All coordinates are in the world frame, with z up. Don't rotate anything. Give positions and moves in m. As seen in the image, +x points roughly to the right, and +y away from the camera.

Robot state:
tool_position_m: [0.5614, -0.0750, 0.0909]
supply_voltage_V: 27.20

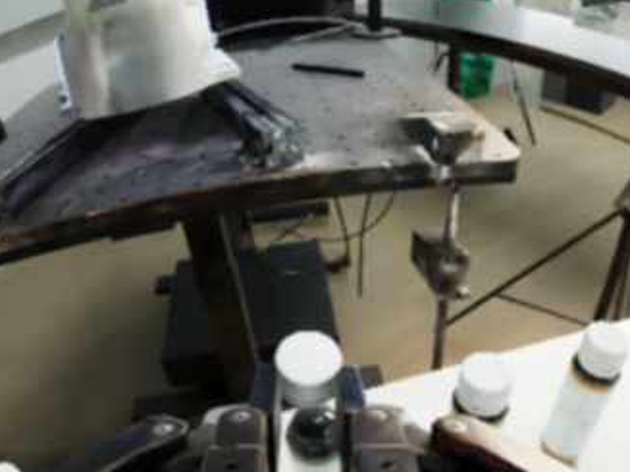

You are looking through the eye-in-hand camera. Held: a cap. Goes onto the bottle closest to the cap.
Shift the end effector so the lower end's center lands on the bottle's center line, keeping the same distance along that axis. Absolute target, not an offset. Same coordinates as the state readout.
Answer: [0.5617, -0.0753, 0.0909]
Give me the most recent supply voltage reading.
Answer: 27.20 V
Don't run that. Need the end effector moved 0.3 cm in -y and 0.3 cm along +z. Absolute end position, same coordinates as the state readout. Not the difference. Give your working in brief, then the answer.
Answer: Now at [0.5614, -0.0750, 0.0909]
Move by [0.0000, -0.0030, 0.0030]
x: 0.5614 + 0.0000 = 0.5614
y: -0.0750 - 0.0030 = -0.0780
z: 0.0909 + 0.0030 = 0.0939
Answer: [0.5614, -0.0780, 0.0939]
